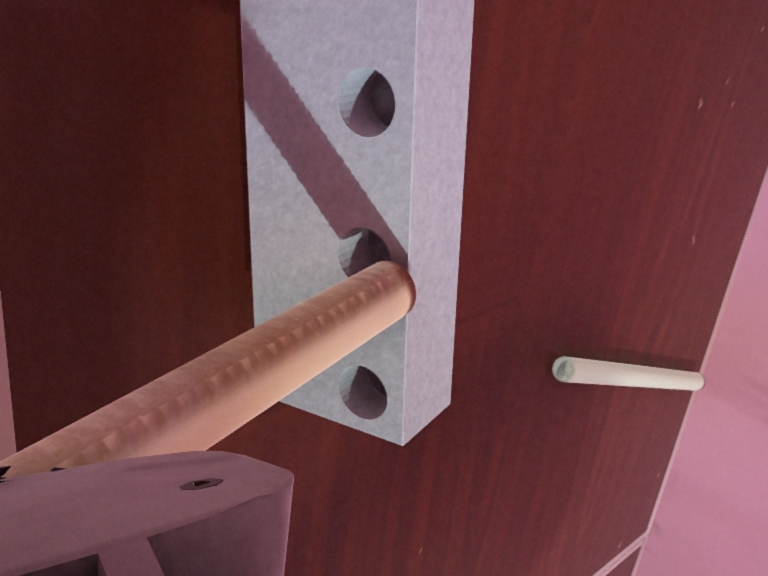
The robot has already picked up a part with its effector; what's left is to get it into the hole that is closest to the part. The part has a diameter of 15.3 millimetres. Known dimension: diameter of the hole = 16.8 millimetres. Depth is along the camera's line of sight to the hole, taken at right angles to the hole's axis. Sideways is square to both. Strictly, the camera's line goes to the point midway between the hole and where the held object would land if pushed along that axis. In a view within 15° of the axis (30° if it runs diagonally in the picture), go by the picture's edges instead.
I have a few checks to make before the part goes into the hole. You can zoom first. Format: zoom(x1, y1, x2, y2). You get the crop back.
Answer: zoom(210, 150, 490, 430)
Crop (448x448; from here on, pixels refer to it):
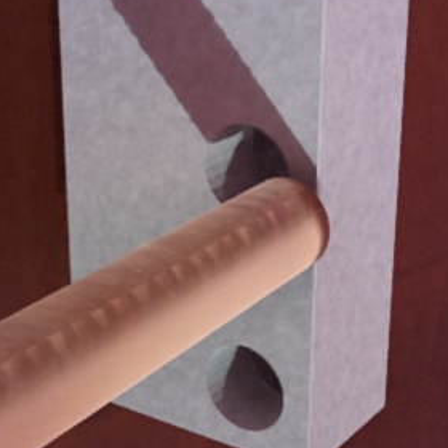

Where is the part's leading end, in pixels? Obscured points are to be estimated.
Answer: [287, 223]

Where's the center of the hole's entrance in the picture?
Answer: [246, 173]

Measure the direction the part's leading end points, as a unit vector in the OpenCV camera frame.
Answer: [0.50, -0.30, 0.81]

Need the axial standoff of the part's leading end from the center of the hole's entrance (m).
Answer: 0.0047 m

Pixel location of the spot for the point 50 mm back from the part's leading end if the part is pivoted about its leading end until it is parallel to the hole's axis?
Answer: [83, 339]

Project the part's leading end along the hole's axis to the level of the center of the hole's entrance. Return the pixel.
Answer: [302, 214]

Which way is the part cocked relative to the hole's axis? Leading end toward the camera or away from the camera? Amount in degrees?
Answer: Away, 2 degrees

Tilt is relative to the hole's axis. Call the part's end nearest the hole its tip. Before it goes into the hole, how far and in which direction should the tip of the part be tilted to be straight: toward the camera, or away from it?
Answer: 2° toward the camera

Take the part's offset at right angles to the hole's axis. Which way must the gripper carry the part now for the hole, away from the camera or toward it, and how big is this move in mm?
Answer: Away from the camera, 6.4 mm.

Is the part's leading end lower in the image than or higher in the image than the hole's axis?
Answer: Lower

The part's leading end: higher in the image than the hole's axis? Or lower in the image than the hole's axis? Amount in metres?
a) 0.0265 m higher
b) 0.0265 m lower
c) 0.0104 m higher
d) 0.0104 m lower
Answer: d

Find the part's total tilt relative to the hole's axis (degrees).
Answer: 2 degrees
